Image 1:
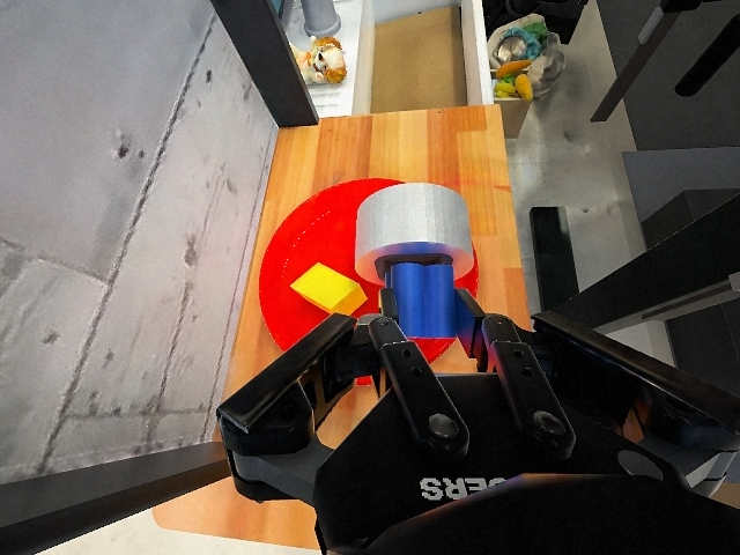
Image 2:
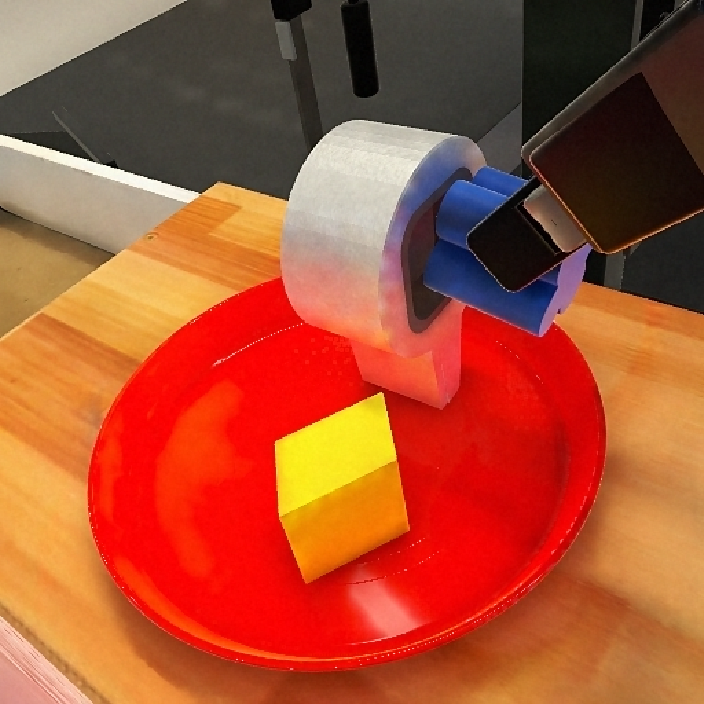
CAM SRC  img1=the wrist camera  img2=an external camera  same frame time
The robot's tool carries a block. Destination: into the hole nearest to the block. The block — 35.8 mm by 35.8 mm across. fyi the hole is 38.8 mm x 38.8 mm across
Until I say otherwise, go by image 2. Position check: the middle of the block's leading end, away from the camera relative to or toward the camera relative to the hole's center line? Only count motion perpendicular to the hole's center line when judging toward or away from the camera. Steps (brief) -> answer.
Image 2: leading end at (457, 226), hole at (441, 251)
Image 1: leading end at (417, 270), hole at (413, 269)
Let g be the gap along the axis, d the offset away from image 2's camera, and s the offset downward in image 2
s ≈ -8.8 mm
In image 2 it looks 2.6 mm out along the axis: 0.9 g + 0.43 d + 0.01 s = 2.6
In image 1 it looks 2.7 mm across the axis (right is positive): 0.77 d - 0.63 s = 2.7
Solving: g = 4.8 mm, d = -3.7 mm
Answer: Toward

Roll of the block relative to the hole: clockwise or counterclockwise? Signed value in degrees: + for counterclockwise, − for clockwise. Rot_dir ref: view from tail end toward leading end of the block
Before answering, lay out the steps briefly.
Across its leading end, its midline runs from (444, 276) to (470, 173)
Matched to the hole, that would run from (451, 269) to (463, 178)
So it's rolled about 15° clockwise
Answer: -15

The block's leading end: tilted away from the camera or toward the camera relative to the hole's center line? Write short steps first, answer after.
If it were straight, the block would be seen about 65° from end-on
It's seen about 70° from end-on
Its tail end leans 70 - 65 = 5° away from the camera, so its leading end points toward the camera
Answer: Toward

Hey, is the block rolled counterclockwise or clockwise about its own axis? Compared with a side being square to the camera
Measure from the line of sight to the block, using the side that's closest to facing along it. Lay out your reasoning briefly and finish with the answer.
Across its leading end, its midline runs from (444, 276) to (470, 173)
Square to the camera, that would run from (435, 279) to (479, 172)
So it's rolled about 25° counterclockwise
Answer: Counterclockwise

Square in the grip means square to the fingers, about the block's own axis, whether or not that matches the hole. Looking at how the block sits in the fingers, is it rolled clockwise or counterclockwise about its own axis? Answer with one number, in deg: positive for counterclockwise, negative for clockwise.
-8
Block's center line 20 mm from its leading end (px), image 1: (418, 304)
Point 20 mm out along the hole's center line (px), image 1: (414, 300)
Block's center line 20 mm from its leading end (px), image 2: (514, 249)
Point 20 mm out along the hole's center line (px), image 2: (497, 266)
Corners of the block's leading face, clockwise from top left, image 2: (443, 187), (494, 160), (468, 258), (418, 295)
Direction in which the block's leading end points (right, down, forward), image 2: [-0.82, -0.42, 0.39]
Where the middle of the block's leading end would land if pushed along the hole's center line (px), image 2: (443, 223)
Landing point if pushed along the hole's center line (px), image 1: (417, 263)

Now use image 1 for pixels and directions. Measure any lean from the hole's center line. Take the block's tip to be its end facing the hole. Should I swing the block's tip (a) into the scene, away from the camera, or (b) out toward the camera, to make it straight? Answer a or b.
a

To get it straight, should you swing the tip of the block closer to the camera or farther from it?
farther

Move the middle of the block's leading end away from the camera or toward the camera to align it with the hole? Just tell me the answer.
Away

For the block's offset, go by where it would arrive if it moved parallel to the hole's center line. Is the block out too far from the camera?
No
